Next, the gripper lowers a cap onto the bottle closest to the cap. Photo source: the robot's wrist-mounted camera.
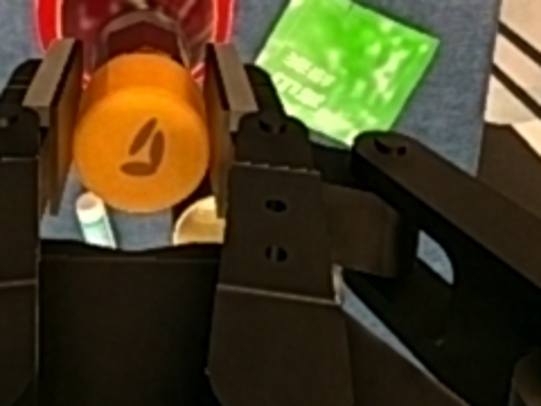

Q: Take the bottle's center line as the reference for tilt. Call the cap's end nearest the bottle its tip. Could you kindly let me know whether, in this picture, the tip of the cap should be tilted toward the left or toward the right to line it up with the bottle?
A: The tip should be tilted toward the left.
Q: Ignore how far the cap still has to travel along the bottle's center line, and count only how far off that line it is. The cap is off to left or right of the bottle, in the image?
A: Left
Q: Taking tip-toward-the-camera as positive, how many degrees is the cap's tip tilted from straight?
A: -5.6 degrees
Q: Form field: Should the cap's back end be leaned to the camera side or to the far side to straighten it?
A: The back end should be leaned 5.6° to the far side.
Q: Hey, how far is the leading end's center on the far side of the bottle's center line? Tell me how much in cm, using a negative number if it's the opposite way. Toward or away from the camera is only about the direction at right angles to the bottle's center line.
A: +0.3
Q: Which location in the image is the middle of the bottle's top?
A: (144, 92)
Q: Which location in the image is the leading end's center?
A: (142, 112)
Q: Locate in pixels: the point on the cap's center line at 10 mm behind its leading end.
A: (141, 133)
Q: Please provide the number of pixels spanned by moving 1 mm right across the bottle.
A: 4.1
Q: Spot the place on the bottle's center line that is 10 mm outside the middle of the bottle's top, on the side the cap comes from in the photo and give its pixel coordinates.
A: (146, 115)
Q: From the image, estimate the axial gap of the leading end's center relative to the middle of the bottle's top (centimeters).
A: 0.5
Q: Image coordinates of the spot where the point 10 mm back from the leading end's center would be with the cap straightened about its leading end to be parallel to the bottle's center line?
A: (144, 137)
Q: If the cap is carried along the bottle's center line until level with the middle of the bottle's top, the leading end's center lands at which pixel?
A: (141, 101)
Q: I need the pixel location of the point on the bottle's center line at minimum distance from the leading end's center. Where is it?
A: (145, 102)
